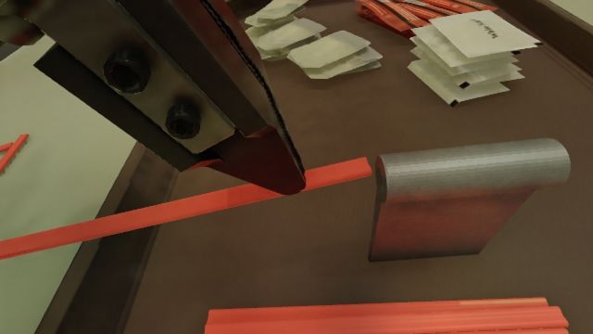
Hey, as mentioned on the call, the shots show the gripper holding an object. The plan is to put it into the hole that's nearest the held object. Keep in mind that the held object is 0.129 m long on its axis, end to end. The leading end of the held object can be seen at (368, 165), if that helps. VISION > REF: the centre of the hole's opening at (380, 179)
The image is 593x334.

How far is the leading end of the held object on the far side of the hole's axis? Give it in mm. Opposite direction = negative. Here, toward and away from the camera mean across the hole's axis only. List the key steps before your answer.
Leading end at (368, 165), hole at (380, 179)
Gap along the axis ≈ 3.0 mm
Pushed straight in, it lands at (378, 164)
Its miss has a component of 0.5 px to the far side
Scale that way ≈ 0.73 px/mm
Offset = 0.5 / 0.73 = 0.7 mm
=> 0.7
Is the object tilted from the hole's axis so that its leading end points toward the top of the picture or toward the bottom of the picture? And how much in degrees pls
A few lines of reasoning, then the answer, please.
Leading end at (368, 165)
50 mm back along its center line: (206, 203)
If it were straight, that would be at (205, 182)
The difference has a component of 20.9 px toward the bottom of the picture
At about 3.28 px/mm, that's 20.9 / 3.28 = 6.4 mm
Its back end leans asin(6.4 / 50) = 7° that way, so its leading end points toward the top of the picture
=> up, 7 degrees
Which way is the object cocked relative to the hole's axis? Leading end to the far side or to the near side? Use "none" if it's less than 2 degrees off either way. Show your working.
If it were straight, the object would be seen about 80° from end-on
It's seen about 77° from end-on
Its back end leans 80 - 77 = 3° to the near side, so its leading end points to the far side
=> far side
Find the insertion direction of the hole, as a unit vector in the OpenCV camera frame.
[0.99, -0.10, -0.07]
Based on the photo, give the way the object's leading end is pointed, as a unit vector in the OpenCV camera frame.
[0.97, -0.22, -0.02]
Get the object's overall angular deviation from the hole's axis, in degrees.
8 degrees
